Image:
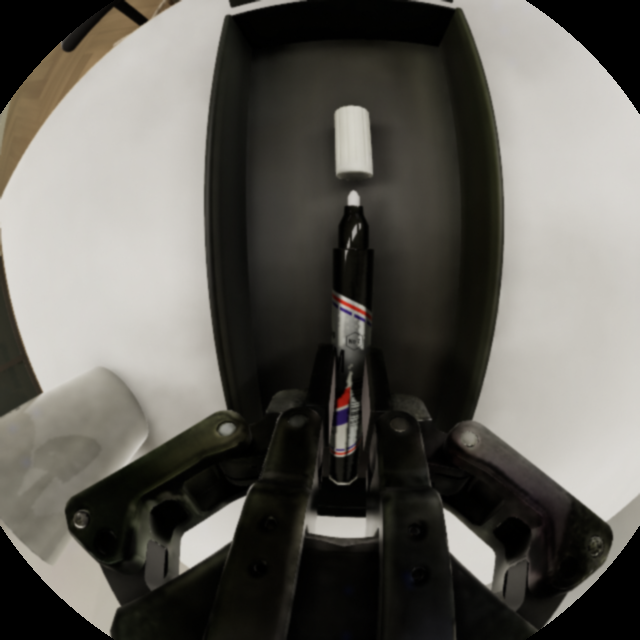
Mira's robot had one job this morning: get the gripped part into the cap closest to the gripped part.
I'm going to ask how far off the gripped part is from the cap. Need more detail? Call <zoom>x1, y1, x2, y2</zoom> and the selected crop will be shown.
<zoom>310, 150, 440, 280</zoom>
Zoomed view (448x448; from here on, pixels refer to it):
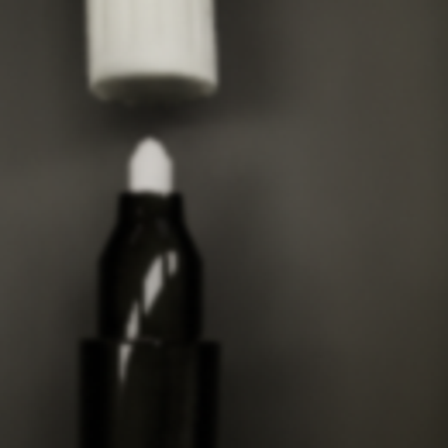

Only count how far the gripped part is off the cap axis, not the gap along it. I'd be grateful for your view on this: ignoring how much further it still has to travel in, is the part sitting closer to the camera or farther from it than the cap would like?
closer

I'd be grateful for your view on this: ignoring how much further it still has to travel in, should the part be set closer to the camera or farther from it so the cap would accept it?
farther
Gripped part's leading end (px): (150, 138)
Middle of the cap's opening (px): (153, 91)
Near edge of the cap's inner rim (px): (152, 76)
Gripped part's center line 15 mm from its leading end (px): (150, 280)
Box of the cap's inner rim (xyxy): [99, 76, 207, 103]
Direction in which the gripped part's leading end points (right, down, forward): [-0.01, -0.95, -0.30]
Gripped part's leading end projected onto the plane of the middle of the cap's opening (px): (148, 82)
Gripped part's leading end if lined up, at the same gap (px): (154, 145)
